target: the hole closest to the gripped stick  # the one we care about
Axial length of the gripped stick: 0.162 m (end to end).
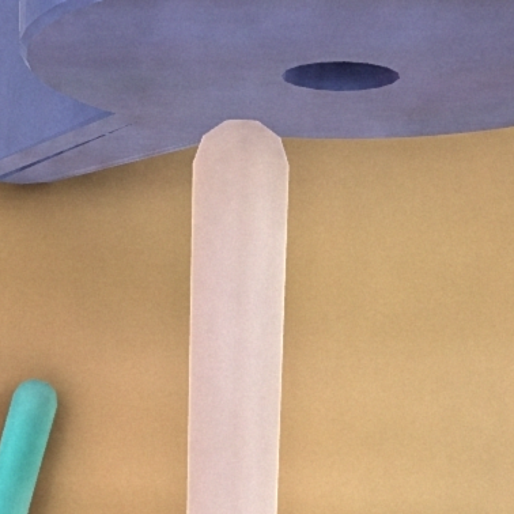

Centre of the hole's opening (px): [340, 76]
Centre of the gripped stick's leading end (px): [241, 121]
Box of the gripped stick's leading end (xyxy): [201, 116, 282, 125]
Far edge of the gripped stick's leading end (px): [243, 125]
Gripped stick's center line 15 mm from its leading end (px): [238, 312]
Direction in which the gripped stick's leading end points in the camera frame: [0.02, -0.97, -0.23]
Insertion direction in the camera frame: [0.02, -0.99, -0.13]
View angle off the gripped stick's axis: 84.1 degrees
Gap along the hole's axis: 4.7 mm
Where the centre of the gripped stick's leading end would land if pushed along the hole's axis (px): [243, 59]
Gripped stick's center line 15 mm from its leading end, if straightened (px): [237, 312]
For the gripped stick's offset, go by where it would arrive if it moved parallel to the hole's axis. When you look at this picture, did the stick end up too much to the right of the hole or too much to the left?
left
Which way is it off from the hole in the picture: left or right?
Left
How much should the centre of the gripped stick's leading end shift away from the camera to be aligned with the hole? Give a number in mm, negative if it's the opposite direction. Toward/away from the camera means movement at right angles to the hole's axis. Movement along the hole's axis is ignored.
5.1
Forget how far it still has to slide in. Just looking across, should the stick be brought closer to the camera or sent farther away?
farther away
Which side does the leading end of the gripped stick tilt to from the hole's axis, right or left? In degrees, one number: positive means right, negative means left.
0.1
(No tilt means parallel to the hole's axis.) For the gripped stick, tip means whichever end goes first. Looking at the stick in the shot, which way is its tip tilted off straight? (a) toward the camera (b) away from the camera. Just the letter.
a
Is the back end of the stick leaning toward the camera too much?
No
